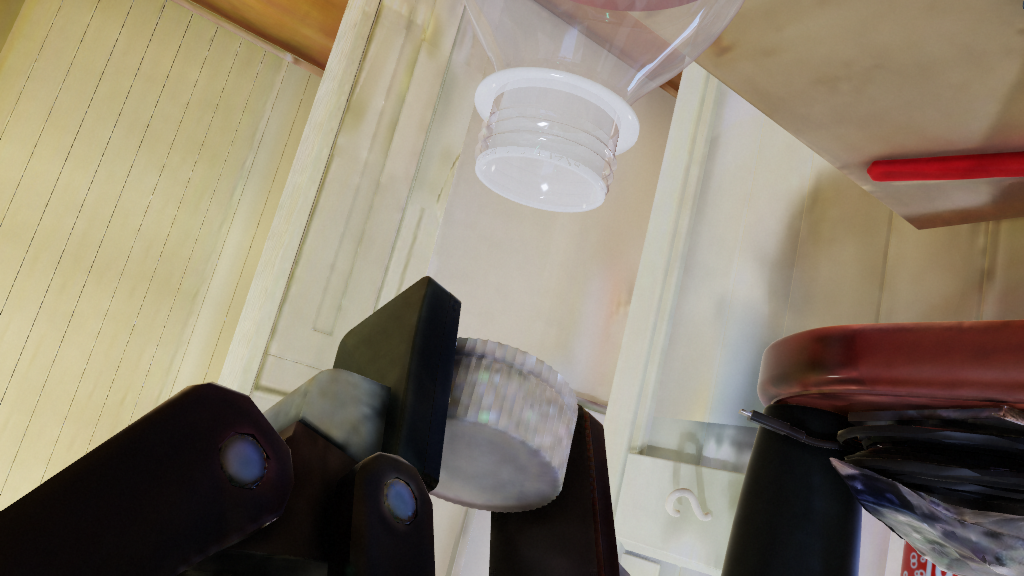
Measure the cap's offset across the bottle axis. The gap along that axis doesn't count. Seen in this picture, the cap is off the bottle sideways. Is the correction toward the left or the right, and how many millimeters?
Toward the left, 0.7 mm

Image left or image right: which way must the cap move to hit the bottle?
Image left

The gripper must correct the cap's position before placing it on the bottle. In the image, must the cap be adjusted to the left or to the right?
To the left

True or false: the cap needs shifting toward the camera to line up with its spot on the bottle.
False

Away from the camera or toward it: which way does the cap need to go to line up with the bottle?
away

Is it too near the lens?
Yes

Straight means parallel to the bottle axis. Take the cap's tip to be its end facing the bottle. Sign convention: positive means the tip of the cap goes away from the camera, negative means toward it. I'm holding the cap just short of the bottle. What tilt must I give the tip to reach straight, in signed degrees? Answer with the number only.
-26

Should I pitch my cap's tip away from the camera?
No.
